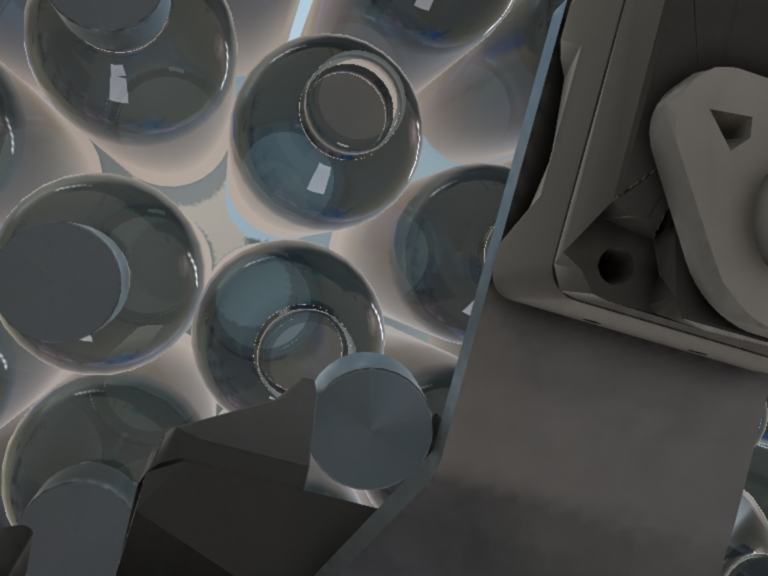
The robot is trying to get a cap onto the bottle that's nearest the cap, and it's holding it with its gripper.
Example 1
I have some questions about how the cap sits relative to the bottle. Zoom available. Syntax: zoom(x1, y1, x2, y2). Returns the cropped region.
zoom(170, 260, 480, 570)
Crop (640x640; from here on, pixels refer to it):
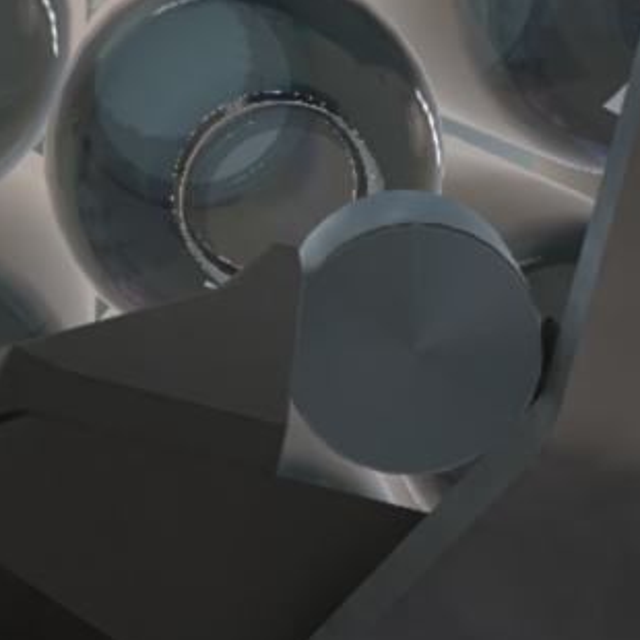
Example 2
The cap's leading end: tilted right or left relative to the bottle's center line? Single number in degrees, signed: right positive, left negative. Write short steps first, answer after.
Leading end at (402, 307)
10 mm back along its center line: (409, 332)
If it were straight, that would be at (419, 325)
The difference has a component of 9.5 px left
At about 8.9 px/mm, that's 9.5 / 8.9 = 1.1 mm
Its tail end leans asin(1.1 / 10) = 6° that way, so its leading end points right
So: 6
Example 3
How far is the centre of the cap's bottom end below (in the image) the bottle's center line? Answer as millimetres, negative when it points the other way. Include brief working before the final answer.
Leading end at (402, 307), bottle at (288, 210)
Gap along the axis ≈ 11.4 mm
Pushed straight on, it lands at (386, 288)
Its miss has a component of 82.2 px down in the image
Scale that way ≈ 8.1 px/mm
Offset = 82.2 / 8.1 = 10.1 mm
So: 10.1
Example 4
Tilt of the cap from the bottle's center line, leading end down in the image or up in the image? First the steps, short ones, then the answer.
Leading end at (402, 307)
10 mm back along its center line: (409, 332)
If it were straight, that would be at (419, 325)
The difference has a component of 7.3 px down in the image
At about 8.96 px/mm, that's 7.3 / 8.96 = 0.8 mm
Its tail end leans asin(0.8 / 10) = 5° that way, so its leading end points up in the image
So: Up
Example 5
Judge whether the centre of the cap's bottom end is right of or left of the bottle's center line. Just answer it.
Right
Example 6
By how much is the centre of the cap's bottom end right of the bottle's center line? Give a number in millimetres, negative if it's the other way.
12.1
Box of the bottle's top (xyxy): [186, 110, 386, 308]
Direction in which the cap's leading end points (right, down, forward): [-0.10, -0.13, 0.99]
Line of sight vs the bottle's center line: 10°
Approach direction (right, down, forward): [-0.20, -0.05, 0.98]
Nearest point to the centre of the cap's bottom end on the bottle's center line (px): (298, 223)
